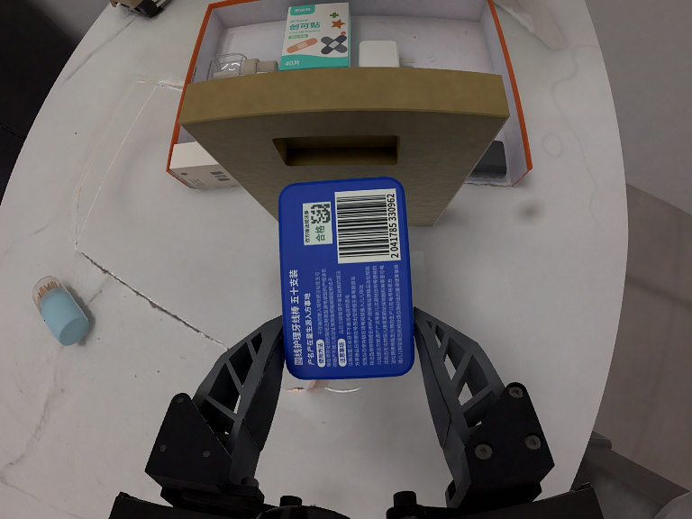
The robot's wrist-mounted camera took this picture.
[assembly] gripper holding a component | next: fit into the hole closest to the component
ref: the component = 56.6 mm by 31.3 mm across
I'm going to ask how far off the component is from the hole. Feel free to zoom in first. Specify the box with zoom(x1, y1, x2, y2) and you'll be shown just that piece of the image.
zoom(140, 0, 570, 430)
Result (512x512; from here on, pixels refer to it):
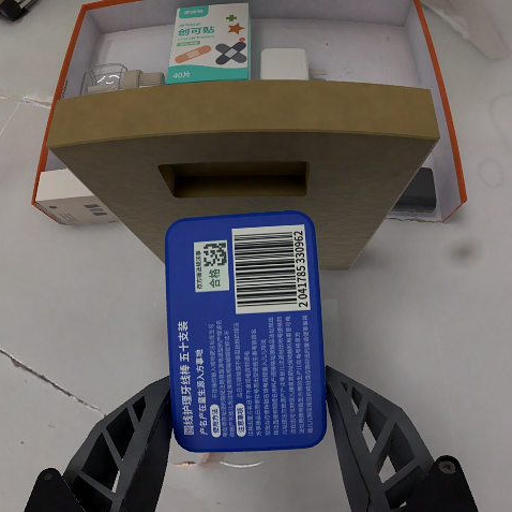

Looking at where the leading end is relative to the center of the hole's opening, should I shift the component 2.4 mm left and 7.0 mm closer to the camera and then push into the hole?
No. Tilt the component's back end 4.2° left and 4.3° closer to the camera, pivoting on its leading end. Then make that move, and slide it straight in.

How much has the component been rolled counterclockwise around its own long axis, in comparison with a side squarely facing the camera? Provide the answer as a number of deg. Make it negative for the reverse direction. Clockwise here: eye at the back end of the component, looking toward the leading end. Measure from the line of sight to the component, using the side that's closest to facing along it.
3.3
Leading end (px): (240, 222)
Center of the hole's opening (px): (235, 180)
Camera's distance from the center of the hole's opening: 16.7 cm
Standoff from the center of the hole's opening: 15.2 mm
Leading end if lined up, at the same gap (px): (234, 216)
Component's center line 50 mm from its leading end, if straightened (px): (237, 349)
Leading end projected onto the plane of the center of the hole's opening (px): (241, 188)
